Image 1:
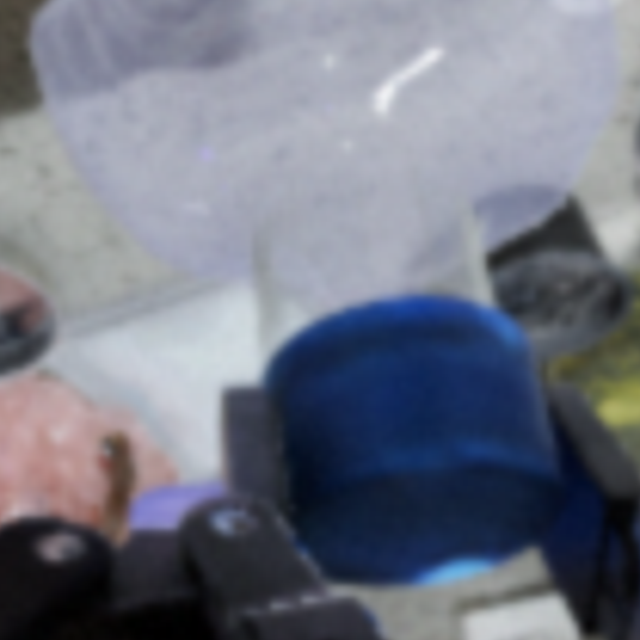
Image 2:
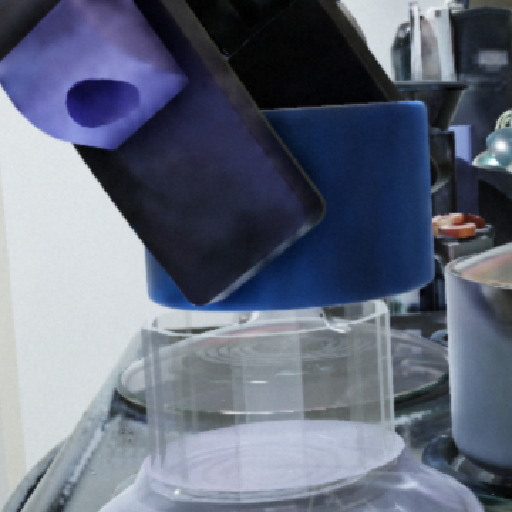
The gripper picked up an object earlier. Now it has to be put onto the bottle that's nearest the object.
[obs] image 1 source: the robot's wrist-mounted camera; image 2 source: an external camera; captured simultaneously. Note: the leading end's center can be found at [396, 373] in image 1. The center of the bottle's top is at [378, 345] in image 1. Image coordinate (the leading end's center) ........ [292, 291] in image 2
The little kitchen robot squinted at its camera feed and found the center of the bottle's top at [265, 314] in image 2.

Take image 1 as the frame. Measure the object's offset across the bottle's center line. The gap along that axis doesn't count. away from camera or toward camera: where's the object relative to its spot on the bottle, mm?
away from camera, 4 mm

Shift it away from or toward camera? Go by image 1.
Toward

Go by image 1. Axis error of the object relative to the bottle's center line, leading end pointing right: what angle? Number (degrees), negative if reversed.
-1

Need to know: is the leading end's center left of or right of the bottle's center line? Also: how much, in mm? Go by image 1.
right, 2 mm

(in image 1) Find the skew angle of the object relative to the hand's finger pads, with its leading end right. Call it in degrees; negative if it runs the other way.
-2
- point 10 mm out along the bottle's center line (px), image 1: [386, 403]
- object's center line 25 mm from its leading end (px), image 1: [417, 525]
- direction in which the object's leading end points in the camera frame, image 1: [-0.02, -0.78, 0.62]
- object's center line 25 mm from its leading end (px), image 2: [281, 119]
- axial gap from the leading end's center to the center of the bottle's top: 3 mm
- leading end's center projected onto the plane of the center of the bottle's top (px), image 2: [293, 311]
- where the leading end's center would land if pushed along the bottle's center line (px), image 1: [394, 356]
